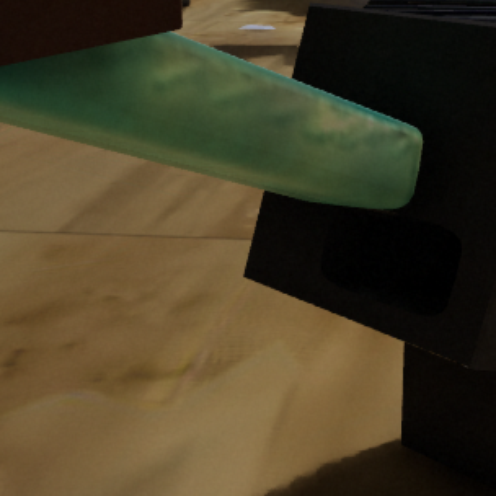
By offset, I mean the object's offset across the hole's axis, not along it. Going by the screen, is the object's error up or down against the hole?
The error is up on the screen.

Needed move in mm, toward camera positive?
5.6 mm

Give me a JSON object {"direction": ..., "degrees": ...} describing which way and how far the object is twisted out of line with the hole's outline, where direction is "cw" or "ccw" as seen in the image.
{"direction": "ccw", "degrees": 7}

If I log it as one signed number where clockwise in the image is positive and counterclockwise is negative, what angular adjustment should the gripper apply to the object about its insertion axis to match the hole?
7°

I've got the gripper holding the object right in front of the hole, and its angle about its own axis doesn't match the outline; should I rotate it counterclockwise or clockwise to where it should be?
Rotate it 7° clockwise.
